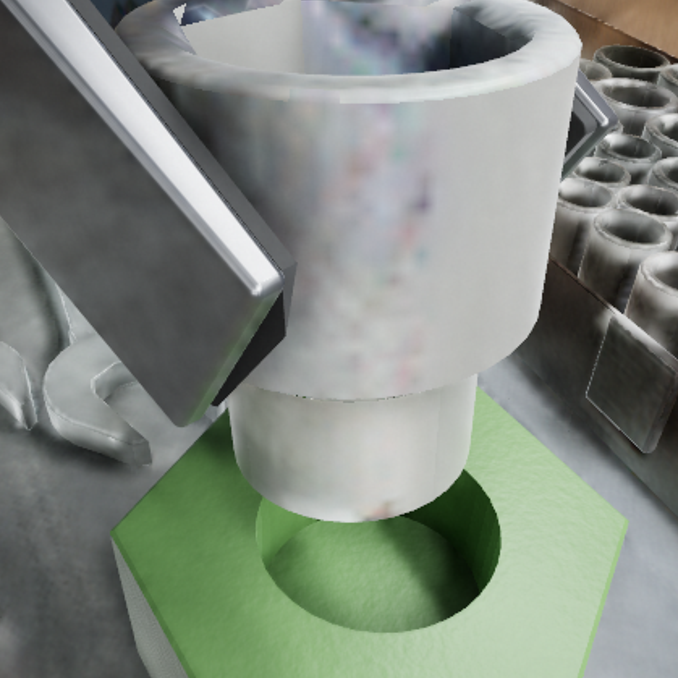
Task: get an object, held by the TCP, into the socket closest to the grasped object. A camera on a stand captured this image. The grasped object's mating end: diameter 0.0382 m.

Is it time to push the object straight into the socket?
No. Swing the object's top 4° to the right and 4° nearer to the camera, pivoting on its lower end. Shift the object 6 mm to the right and 3 mm nearer to the camera. Then slide it straight in.
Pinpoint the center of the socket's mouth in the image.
(379, 524)
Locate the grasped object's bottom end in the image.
(352, 439)
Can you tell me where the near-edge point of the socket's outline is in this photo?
(371, 632)
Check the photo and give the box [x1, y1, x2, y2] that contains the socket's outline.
[256, 437, 500, 633]
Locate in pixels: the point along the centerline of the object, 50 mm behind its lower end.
(349, 140)
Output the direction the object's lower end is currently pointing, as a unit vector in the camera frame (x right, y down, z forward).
[-0.02, 0.79, 0.61]
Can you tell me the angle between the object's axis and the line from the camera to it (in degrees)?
49°
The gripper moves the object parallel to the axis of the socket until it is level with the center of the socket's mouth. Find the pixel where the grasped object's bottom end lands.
(347, 507)
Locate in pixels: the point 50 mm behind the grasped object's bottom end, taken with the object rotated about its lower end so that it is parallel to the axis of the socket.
(372, 151)
